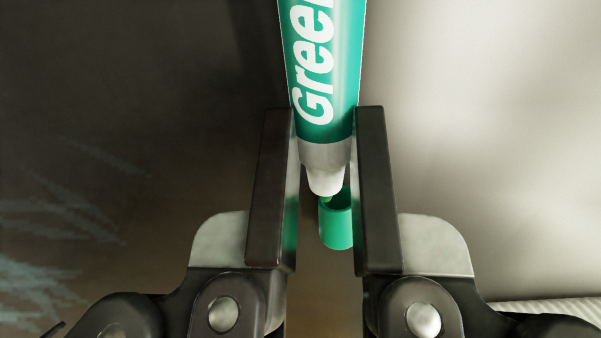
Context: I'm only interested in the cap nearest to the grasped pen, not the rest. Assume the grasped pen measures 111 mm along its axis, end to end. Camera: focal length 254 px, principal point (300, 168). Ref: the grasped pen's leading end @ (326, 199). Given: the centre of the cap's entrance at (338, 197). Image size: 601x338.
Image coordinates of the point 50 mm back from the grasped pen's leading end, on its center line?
(322, 51)

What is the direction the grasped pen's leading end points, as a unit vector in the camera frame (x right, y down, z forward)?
[0.08, 0.75, 0.66]

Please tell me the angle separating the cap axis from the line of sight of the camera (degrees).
46°

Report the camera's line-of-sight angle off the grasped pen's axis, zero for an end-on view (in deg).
42°

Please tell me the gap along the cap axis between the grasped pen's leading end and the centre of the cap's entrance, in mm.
8.4 mm

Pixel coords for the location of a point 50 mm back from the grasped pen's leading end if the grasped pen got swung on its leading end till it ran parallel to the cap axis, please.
(301, 50)

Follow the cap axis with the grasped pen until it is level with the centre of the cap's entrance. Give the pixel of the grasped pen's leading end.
(328, 215)

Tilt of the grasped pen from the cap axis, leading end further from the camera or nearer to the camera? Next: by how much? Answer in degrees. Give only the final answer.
further, 4°

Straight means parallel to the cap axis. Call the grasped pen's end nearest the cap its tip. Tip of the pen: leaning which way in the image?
Left

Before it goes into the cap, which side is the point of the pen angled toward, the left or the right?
It's angled toward the left.

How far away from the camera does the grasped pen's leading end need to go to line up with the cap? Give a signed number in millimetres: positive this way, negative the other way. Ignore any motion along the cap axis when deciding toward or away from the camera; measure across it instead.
8.4

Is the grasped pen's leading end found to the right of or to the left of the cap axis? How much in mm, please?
left, 4.5 mm

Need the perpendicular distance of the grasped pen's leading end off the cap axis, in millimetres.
9.6 mm
